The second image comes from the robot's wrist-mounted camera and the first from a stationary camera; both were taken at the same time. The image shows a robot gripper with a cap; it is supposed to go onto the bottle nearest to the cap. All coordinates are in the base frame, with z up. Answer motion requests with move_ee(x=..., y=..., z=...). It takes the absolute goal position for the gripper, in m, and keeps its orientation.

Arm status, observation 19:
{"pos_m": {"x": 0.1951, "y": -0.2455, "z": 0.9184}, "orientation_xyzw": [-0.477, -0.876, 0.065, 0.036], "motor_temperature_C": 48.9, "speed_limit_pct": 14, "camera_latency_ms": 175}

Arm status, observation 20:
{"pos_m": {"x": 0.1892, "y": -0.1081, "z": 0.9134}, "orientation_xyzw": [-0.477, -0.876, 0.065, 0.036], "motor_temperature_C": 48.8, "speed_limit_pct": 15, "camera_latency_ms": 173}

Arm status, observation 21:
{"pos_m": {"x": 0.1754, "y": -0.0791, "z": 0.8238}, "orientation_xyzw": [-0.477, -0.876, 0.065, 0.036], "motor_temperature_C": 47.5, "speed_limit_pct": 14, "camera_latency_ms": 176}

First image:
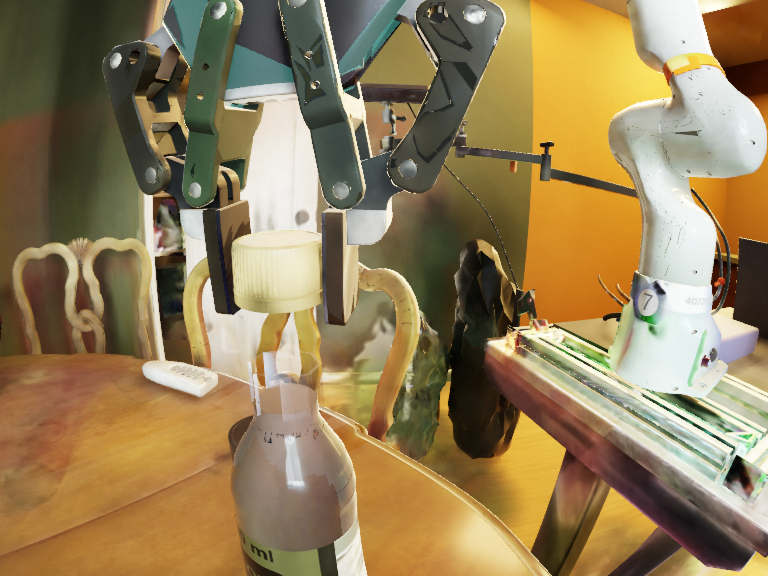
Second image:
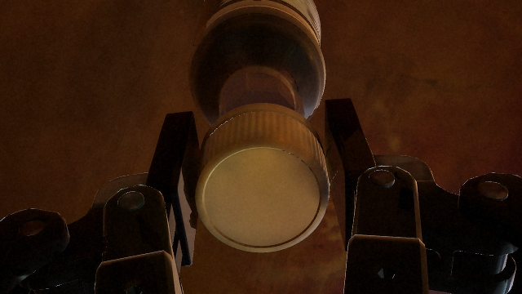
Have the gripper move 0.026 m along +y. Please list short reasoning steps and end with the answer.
Now at {"x": 0.1754, "y": -0.0791, "z": 0.8238}
Move by {"x": 0.0000, "y": 0.0260, "z": 0.0000}
x: 0.1754 + 0.0000 = 0.1754
y: -0.0791 + 0.0260 = -0.0531
z: 0.8238 + 0.0000 = 0.8238
=> move_ee(x=0.1754, y=-0.0531, z=0.8238)

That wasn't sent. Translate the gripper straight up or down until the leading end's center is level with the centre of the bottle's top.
move_ee(x=0.1754, y=-0.0791, z=0.7984)
